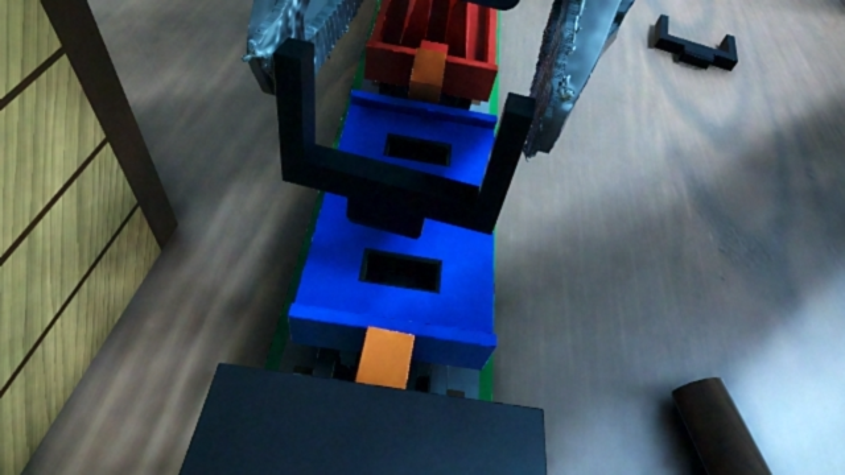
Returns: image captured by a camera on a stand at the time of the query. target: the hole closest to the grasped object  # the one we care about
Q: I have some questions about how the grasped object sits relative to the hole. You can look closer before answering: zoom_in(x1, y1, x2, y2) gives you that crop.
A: zoom_in(270, 30, 580, 340)
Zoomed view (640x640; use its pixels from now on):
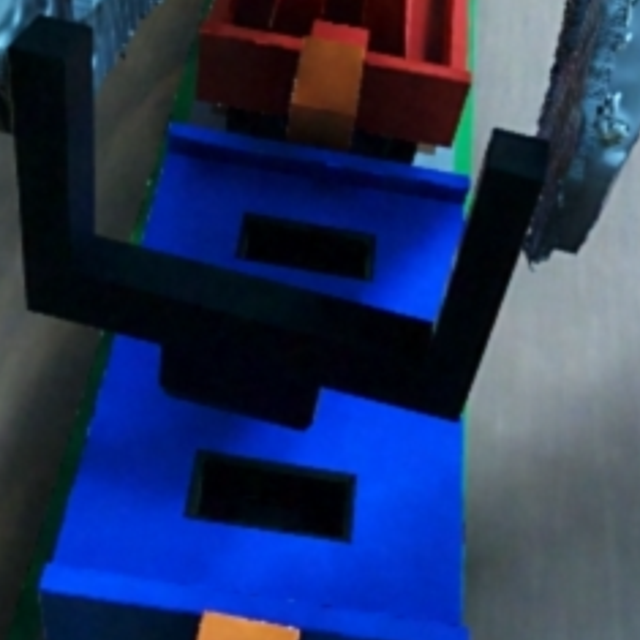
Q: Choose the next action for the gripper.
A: Swing the grasped object's tail end 7° nearer to the camera, pivoting on its lower end. Turn it 8° anticlockwise, as seen from its tail end. Shift the grasped object 6.4 mm to the right and 1.1 mm nearer to the camera. Then push it straight in.
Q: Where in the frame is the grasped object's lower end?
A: x=241, y=398
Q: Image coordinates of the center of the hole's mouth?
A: x=272, y=495
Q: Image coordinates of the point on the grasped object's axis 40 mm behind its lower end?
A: x=278, y=120
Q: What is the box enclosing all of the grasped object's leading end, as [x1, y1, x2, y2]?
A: [160, 360, 320, 437]
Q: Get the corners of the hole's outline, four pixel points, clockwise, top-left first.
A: x=202, y=455, x=349, y=479, x=344, y=536, x=191, y=512
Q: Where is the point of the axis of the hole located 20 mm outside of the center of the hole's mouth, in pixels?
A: x=289, y=412
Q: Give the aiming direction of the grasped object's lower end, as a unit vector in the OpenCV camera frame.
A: [-0.15, 0.68, 0.72]
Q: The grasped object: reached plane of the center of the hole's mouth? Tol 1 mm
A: No
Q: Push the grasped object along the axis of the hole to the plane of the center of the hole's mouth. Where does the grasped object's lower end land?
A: x=229, y=481
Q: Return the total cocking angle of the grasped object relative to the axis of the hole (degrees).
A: 7°
